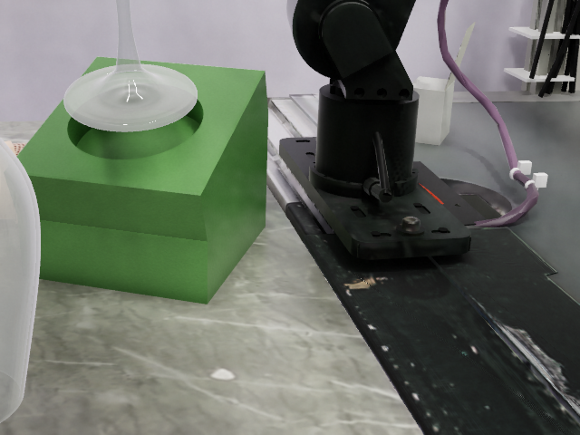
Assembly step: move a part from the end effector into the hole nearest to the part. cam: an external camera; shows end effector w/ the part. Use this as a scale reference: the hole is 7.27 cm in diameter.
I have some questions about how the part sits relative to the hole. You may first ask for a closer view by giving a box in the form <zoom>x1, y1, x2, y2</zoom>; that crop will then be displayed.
<zoom>0, 0, 250, 250</zoom>
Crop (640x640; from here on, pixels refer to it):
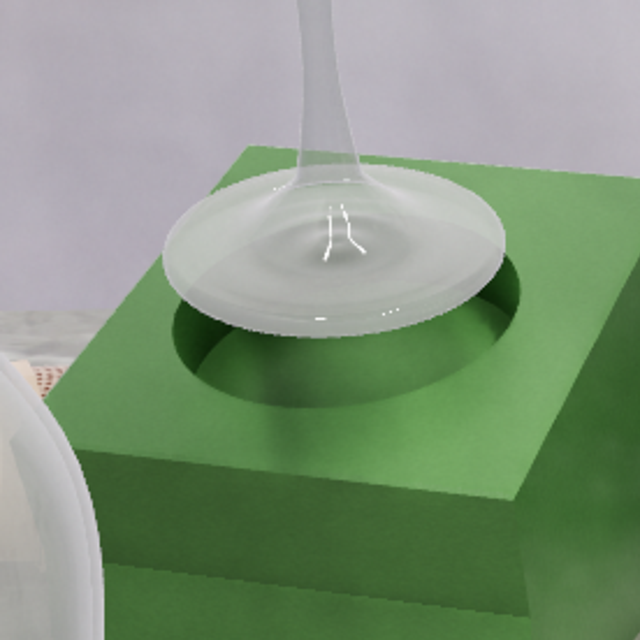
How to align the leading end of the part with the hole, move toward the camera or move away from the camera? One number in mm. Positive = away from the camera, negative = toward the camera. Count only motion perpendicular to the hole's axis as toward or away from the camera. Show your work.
Leading end at [337, 256], hole at [347, 305]
Gap along the axis ≈ 11.7 mm
Pushed straight in, it lands at [346, 304]
Its miss has a component of 1.6 px away from the camera
Scale that way ≈ 2.58 px/mm
Offset = 1.6 / 2.58 = 0.6 mm
Final answer: -0.6
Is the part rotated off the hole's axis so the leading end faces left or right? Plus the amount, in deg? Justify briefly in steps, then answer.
Leading end at [337, 256]
30 mm back along its center line: [324, 122]
If it were straight, that would be at [312, 127]
The difference has a component of 13.4 px right
At about 5.1 px/mm, that's 13.4 / 5.1 = 2.6 mm
Its rear end leans asin(2.6 / 30) = 5° that way, so its leading end points left
Final answer: Left, 5°
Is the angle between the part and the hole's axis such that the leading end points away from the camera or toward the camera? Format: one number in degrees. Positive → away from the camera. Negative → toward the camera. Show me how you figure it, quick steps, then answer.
Leading end at [337, 256]
30 mm back along its center line: [324, 122]
If it were straight, that would be at [312, 127]
The difference has a component of 3.9 px away from the camera
At about 2.42 px/mm, that's 3.9 / 2.42 = 1.6 mm
Its rear end leans asin(1.6 / 30) = 3° that way, so its leading end points toward the camera
Final answer: -3
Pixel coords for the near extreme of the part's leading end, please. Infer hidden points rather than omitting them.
[353, 339]
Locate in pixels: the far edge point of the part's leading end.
[322, 182]
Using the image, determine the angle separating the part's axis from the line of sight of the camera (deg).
62°
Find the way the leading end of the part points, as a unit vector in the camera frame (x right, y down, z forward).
[-0.02, 0.81, 0.58]
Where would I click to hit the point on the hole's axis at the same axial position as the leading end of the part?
[338, 258]
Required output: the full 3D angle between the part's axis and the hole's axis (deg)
6°
